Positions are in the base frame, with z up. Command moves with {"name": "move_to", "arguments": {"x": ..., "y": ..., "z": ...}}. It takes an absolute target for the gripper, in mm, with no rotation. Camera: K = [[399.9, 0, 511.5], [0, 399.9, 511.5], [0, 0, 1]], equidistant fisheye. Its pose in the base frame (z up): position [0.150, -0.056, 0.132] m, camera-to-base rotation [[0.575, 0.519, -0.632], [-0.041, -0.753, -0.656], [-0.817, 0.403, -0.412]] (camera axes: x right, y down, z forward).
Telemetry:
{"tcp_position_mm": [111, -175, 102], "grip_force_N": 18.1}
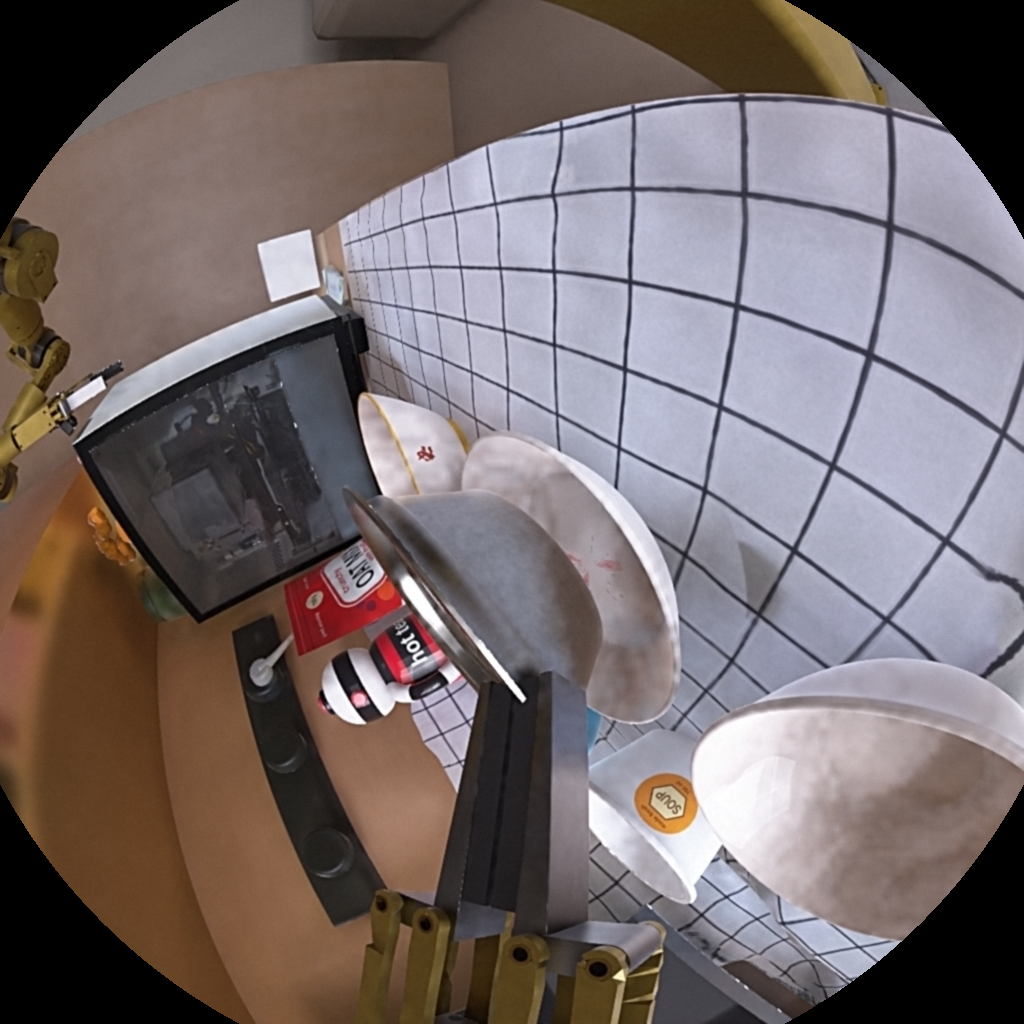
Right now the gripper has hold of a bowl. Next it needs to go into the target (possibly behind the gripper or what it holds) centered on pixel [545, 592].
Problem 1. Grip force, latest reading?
18.1 N
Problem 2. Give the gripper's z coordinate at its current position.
102 mm
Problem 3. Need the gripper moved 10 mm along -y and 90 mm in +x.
{"name": "move_to", "arguments": {"x": 201, "y": -185, "z": 102}}
